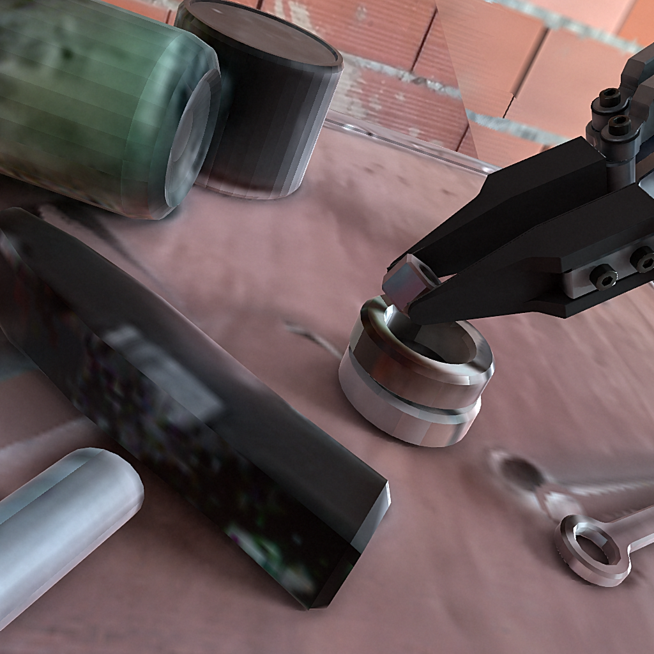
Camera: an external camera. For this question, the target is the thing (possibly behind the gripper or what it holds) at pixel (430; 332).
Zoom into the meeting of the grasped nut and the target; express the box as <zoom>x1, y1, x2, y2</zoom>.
<zoom>270, 180, 530, 440</zoom>
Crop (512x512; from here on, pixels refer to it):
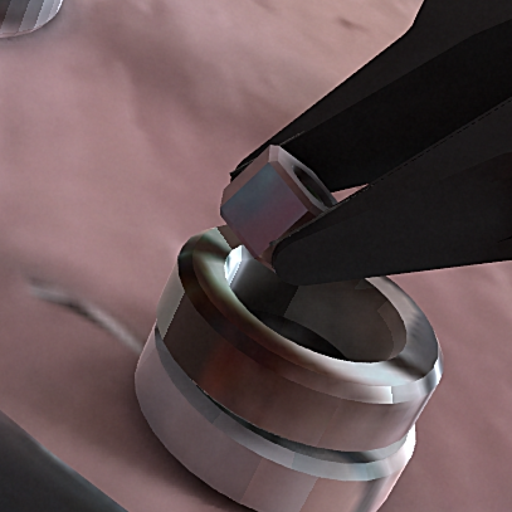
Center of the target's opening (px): [315, 299]
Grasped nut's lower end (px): [255, 239]
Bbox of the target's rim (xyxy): [226, 242, 403, 362]
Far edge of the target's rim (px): [333, 260]
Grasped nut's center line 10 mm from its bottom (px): [312, 187]
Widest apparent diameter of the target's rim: 194 px
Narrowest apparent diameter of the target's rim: 90 px
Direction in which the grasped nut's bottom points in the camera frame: [-0.68, 0.65, 0.34]
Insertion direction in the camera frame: [-0.34, 0.79, 0.52]
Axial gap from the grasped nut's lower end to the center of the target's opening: 6 mm
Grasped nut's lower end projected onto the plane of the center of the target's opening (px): [236, 279]
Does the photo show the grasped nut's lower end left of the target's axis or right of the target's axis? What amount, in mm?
Left, 10 mm
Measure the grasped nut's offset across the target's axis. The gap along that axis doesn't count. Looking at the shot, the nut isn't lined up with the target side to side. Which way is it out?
Left
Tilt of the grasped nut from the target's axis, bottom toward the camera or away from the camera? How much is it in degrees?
Toward, 12 degrees
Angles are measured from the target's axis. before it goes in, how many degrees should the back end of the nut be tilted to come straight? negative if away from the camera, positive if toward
+12°
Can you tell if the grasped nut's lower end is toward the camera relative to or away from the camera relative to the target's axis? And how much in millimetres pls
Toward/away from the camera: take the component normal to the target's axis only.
Toward, 5 mm
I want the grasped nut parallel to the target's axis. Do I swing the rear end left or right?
Left
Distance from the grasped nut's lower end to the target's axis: 11 mm
